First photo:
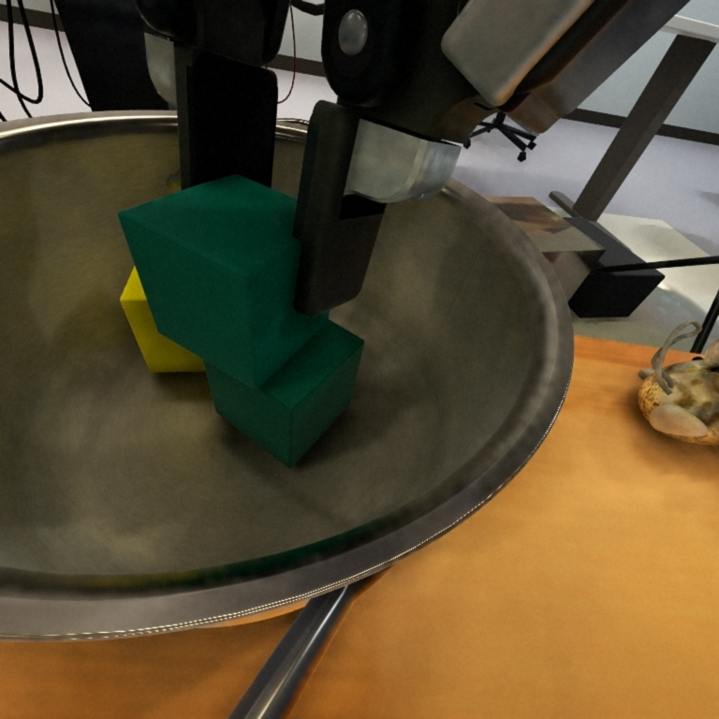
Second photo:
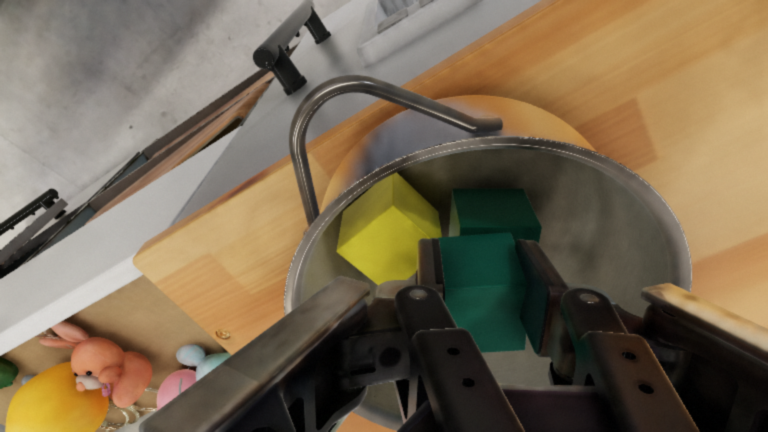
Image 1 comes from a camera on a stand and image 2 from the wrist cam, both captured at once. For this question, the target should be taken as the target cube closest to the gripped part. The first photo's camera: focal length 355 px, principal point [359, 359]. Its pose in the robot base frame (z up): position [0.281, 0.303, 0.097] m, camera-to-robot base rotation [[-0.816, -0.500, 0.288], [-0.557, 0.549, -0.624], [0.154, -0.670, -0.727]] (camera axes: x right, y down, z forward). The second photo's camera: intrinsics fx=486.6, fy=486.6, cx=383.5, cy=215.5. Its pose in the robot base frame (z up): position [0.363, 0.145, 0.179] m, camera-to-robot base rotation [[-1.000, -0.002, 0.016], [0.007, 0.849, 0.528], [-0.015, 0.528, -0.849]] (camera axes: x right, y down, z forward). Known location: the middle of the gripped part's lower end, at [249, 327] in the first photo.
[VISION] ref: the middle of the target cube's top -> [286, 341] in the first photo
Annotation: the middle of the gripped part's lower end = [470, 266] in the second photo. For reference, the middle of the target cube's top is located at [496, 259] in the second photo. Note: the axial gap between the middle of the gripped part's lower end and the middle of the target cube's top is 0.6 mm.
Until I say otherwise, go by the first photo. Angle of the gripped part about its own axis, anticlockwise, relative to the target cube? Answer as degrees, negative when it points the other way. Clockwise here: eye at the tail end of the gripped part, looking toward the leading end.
5

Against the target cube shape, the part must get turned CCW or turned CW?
CW

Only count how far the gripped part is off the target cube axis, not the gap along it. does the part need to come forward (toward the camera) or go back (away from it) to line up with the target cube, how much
forward, 5 mm

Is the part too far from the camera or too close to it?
Too far from the camera, by 5 mm.

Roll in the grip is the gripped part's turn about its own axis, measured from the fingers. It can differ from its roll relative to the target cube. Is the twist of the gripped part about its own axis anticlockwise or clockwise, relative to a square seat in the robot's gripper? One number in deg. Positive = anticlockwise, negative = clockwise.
7
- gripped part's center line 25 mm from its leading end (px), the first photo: [240, 235]
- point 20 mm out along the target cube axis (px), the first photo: [286, 274]
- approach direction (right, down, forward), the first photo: [-0.15, 0.67, 0.73]
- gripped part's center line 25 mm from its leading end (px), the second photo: [480, 312]
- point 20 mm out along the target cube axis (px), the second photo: [507, 295]
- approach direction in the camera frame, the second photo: [0.01, -0.53, 0.85]
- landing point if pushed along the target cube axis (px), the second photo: [469, 265]
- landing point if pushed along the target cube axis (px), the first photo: [249, 328]
